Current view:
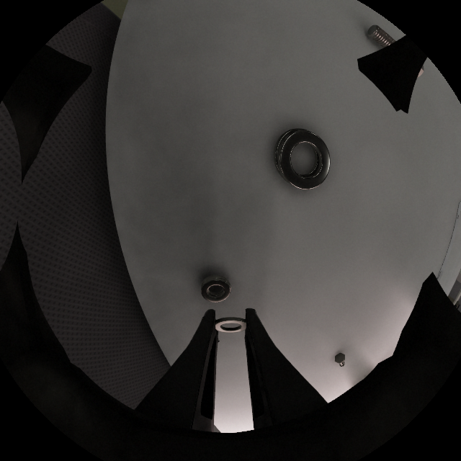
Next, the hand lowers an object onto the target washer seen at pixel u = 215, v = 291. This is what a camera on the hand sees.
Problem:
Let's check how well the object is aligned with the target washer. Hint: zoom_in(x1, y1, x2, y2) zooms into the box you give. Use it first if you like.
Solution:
zoom_in(180, 250, 290, 360)
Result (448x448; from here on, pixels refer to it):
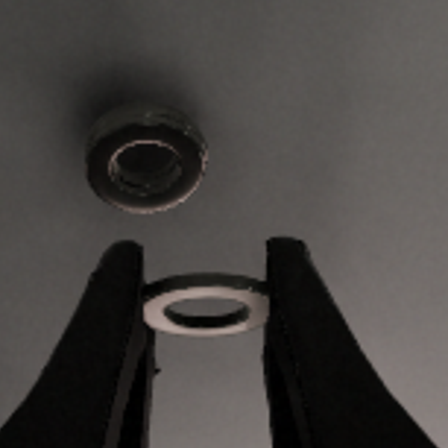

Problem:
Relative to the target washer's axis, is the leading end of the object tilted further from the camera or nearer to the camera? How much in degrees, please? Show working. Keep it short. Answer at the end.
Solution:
If it were straight, the object would be seen about 50° from end-on
It's seen about 67° from end-on
Its rear end leans 67 - 50 = 17° further from the camera, so its leading end points nearer to the camera
Answer: nearer, 17°

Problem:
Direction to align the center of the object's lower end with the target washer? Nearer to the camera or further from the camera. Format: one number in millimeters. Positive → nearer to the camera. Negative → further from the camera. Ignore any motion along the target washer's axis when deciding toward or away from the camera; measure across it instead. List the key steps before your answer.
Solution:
Leading end at (205, 301), target washer at (145, 170)
Gap along the axis ≈ 27.5 mm
Pushed straight on, it lands at (184, 176)
Its miss has a component of 10.5 px further from the camera
Scale that way ≈ 4.66 px/mm
Offset = 10.5 / 4.66 = 2.3 mm
Answer: 2.3

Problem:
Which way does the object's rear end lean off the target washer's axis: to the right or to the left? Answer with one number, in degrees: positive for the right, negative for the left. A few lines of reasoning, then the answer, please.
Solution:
Leading end at (205, 301)
10 mm back along its center line: (207, 369)
If it were straight, that would be at (216, 359)
The difference has a component of 9.6 px to the left
At about 7.95 px/mm, that's 9.6 / 7.95 = 1.2 mm
Its rear end leans asin(1.2 / 10) = 7° that way, so its leading end points to the right
Answer: -7
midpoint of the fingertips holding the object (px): (205, 266)
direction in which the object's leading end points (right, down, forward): [-0.02, -0.61, 0.79]
